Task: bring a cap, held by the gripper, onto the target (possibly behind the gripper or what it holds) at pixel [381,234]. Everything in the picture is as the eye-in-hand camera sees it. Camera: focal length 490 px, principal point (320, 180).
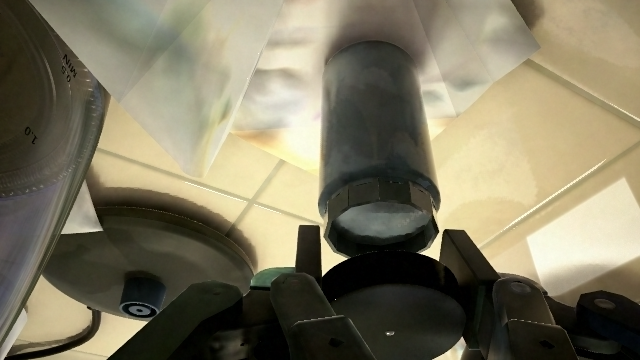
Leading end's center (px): (385, 296)
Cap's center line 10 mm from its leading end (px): (389, 325)
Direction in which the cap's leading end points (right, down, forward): [0.00, -0.66, 0.75]
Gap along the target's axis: 21.8 mm
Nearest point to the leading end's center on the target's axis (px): (385, 293)
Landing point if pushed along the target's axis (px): (381, 237)
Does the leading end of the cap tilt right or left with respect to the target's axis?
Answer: Left
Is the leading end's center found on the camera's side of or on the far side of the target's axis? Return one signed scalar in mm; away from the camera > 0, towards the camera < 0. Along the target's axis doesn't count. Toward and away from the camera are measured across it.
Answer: 1.9
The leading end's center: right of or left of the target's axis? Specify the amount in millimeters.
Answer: 0.1 mm right
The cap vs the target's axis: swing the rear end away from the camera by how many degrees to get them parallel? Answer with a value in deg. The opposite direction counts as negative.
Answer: 8
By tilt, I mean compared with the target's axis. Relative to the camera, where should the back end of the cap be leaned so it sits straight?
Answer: Away from the camera
